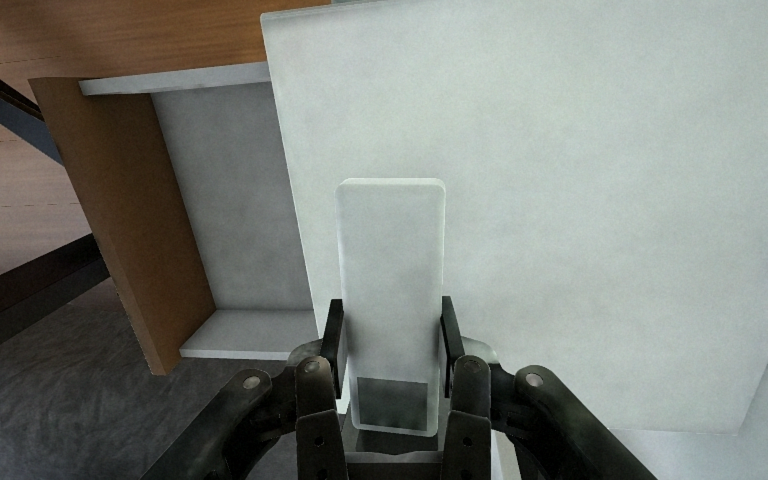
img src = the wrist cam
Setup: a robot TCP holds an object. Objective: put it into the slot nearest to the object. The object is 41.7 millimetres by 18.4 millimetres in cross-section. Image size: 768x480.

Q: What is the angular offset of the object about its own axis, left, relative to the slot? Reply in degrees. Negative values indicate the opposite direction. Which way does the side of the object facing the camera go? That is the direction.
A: 1
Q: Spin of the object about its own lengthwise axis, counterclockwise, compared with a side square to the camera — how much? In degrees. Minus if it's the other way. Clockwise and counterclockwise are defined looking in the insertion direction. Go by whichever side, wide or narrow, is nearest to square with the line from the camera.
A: -8
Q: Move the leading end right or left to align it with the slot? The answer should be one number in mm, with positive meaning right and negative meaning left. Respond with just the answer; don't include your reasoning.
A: -0.4
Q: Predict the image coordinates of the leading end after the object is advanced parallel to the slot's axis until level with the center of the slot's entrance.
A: (398, 442)
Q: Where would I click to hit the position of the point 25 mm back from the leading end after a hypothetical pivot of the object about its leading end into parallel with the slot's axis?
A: (390, 382)
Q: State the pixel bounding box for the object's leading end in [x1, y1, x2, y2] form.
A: [353, 404, 436, 439]
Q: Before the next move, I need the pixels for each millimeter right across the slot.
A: 1.9
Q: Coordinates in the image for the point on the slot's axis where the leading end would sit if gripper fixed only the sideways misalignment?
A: (394, 418)
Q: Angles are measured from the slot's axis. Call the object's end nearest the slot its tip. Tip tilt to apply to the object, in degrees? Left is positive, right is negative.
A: -5°
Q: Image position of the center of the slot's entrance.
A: (397, 439)
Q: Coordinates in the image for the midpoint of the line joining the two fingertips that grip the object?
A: (391, 313)
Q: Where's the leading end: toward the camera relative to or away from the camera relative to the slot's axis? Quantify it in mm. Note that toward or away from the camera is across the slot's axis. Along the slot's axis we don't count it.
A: 1.8 mm toward
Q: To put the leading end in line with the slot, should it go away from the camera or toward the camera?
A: Away
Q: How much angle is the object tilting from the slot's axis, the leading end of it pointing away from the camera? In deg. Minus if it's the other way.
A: -1
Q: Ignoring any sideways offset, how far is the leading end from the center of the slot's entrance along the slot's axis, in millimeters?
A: 15.3 mm
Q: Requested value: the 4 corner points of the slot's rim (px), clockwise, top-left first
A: (361, 422), (438, 425), (438, 459), (353, 454)
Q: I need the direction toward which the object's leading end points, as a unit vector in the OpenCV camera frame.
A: [0.03, 0.93, 0.36]
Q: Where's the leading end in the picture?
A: (395, 421)
